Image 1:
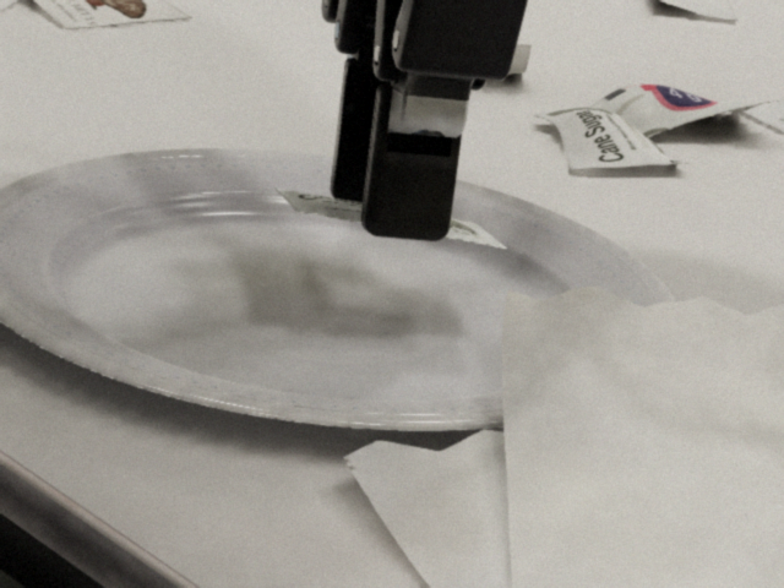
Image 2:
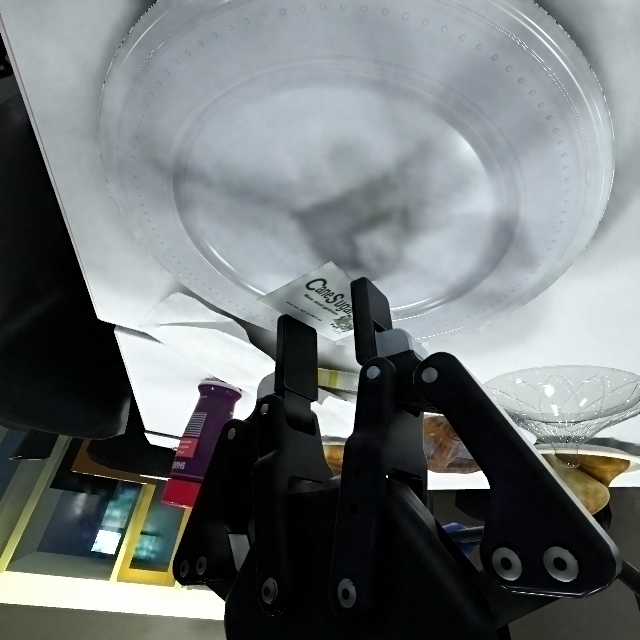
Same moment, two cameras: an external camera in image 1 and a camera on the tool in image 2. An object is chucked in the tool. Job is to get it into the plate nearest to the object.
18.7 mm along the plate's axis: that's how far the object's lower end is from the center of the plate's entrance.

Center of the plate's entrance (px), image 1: (322, 270)
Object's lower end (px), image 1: (388, 219)
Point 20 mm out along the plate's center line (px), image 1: (331, 198)
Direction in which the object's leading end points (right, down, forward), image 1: [-0.21, 0.97, 0.15]
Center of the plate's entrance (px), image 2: (336, 251)
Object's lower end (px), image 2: (331, 307)
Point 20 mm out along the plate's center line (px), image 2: (330, 289)
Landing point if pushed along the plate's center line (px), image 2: (336, 274)
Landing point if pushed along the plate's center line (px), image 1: (379, 286)

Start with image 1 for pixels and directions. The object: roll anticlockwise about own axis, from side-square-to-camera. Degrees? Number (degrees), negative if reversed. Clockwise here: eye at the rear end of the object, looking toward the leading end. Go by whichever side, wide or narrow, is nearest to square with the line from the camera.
14

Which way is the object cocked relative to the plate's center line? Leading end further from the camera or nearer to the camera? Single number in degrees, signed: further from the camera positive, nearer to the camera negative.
-12

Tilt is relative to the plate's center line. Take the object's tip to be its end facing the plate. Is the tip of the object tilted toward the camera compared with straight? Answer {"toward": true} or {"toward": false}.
{"toward": true}

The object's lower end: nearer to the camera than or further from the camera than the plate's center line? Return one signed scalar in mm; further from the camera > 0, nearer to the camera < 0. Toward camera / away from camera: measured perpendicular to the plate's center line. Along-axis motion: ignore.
-6.1

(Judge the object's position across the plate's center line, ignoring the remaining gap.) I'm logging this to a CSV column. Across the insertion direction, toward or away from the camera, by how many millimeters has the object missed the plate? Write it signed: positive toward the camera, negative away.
6.1

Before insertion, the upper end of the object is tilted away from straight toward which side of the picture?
Right

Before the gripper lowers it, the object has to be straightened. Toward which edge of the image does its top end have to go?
Left

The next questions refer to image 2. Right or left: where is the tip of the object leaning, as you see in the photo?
left

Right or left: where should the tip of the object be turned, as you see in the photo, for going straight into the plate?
right
